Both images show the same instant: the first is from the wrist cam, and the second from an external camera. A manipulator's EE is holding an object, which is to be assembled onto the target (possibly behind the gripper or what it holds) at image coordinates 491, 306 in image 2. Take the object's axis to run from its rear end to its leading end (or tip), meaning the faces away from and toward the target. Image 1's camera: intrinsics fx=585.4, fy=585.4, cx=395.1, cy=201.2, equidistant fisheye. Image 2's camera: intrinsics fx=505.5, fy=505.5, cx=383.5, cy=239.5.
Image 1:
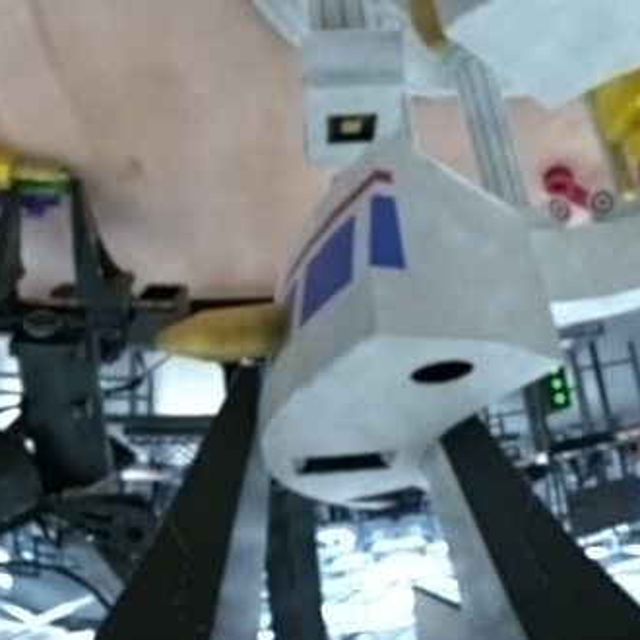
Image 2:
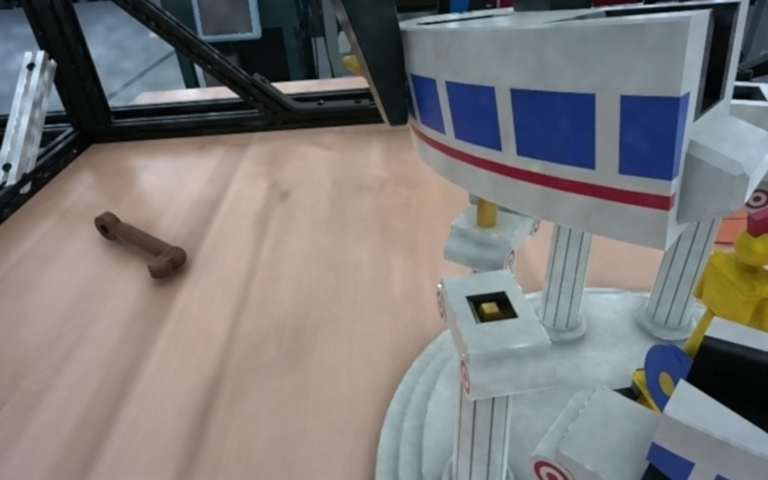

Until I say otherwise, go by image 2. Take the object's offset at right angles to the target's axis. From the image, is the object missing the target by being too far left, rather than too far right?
No
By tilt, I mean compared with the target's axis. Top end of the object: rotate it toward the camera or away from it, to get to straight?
Toward
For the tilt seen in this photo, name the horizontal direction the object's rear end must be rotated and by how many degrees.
Right, 4°
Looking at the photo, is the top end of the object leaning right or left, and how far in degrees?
Left, 4°
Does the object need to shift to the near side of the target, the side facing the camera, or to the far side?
far
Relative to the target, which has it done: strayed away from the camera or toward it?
toward
